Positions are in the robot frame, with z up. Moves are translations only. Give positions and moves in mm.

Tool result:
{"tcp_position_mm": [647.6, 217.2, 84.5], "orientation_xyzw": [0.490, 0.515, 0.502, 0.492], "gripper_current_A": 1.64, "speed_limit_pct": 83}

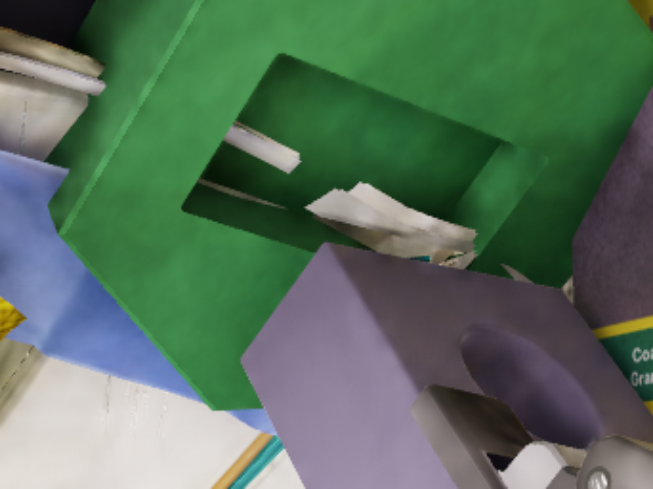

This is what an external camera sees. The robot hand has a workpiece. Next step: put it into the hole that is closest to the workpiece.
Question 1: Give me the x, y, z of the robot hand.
[647.6, 217.2, 84.5]
